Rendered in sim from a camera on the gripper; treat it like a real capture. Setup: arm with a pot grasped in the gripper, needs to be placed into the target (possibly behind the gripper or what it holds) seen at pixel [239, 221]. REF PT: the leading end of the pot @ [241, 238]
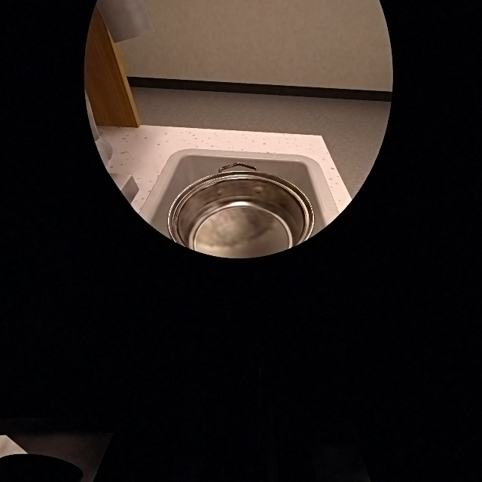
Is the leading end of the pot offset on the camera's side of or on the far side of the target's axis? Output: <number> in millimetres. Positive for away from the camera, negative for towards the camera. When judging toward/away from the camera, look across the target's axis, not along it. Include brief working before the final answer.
Bottom at [241, 238], target at [239, 221]
Gap along the axis ≈ 3.7 mm
Pushed straight in, it lands at [241, 241]
Its miss has a component of 20.0 px towards the camera
Scale that way ≈ 0.85 px/mm
Offset = 20.0 / 0.85 = 23.5 mm
Answer: -23.5
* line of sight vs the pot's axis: 41°
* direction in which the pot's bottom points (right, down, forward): [0.03, 0.65, 0.76]
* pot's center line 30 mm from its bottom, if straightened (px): [243, 209]
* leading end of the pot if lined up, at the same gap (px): [239, 218]
